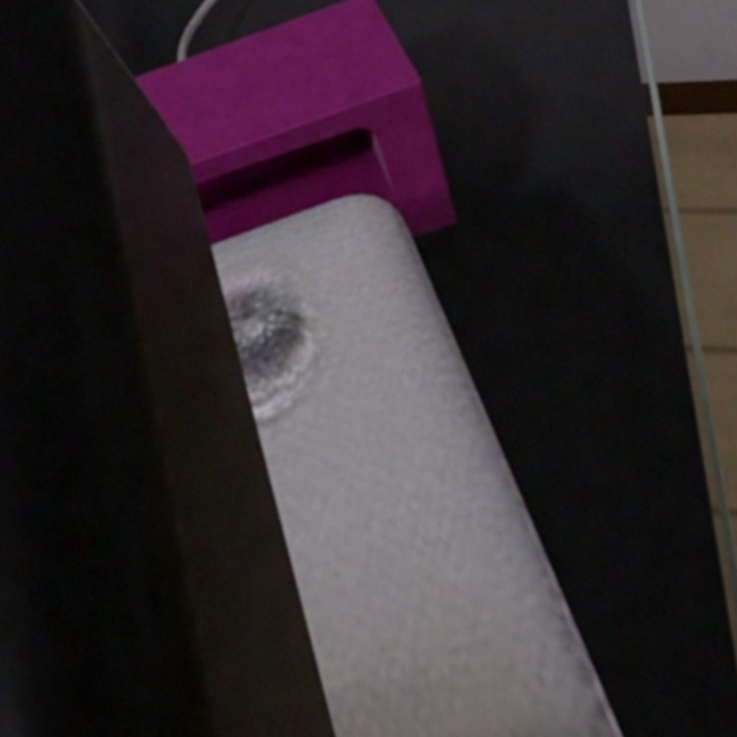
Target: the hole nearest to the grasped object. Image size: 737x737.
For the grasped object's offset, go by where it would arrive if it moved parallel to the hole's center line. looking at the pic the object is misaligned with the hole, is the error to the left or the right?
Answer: to the left
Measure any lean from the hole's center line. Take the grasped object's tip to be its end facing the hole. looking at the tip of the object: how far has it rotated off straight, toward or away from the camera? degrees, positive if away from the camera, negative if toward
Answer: -5°
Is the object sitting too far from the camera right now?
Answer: No
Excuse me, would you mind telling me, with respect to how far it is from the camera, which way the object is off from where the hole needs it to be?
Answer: Too near the camera
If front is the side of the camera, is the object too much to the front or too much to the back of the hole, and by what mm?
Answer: Too much to the front, 16 mm.
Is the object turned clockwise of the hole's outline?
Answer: No.
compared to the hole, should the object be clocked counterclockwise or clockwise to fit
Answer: clockwise
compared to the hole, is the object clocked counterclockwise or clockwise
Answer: counterclockwise
